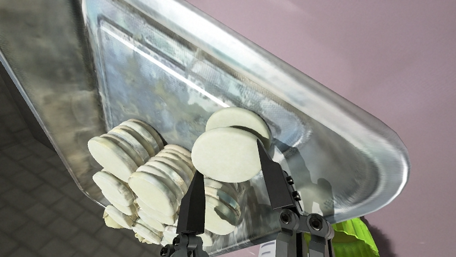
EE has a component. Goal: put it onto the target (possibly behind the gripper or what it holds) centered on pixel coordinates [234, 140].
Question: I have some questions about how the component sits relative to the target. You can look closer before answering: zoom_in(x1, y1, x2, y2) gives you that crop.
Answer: zoom_in(190, 100, 310, 220)
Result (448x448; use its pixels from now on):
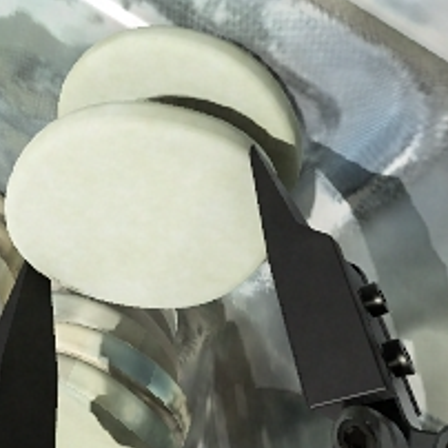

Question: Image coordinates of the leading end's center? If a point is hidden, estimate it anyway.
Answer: [143, 205]

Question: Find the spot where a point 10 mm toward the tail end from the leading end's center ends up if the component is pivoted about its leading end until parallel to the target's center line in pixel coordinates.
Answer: [130, 230]

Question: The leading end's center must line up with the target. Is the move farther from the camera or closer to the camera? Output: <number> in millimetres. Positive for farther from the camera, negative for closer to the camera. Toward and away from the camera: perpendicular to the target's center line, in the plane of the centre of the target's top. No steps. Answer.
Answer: -9

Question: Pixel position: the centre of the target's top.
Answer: [166, 152]

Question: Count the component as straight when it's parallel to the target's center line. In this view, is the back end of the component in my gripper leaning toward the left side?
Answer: No

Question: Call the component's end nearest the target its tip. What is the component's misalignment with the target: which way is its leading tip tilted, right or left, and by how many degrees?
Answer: Left, 15 degrees

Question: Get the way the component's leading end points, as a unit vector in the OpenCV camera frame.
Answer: [0.06, -0.55, 0.83]

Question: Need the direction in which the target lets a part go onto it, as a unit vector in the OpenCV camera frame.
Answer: [0.33, -0.51, 0.79]

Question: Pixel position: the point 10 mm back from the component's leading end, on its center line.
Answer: [140, 232]

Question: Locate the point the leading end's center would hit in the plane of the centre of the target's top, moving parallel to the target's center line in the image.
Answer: [159, 173]

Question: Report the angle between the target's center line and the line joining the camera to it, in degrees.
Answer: 41

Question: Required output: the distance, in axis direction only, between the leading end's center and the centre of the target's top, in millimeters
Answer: 15
